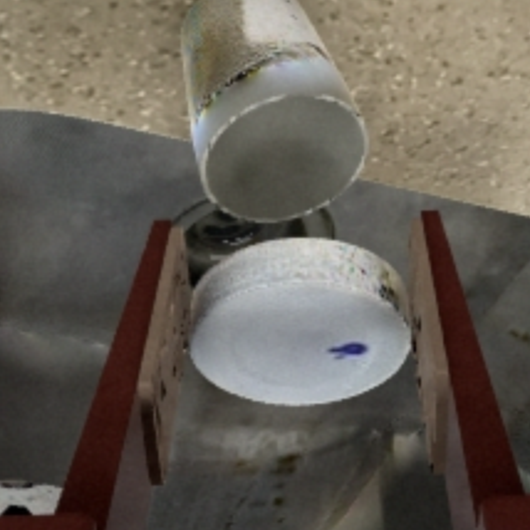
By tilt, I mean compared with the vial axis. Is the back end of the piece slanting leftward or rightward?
It slants leftward.
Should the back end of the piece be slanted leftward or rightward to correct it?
It should be slanted rightward.
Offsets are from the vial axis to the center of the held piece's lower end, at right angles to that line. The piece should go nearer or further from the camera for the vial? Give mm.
Nearer, 5.3 mm.
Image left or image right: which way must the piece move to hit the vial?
Image right
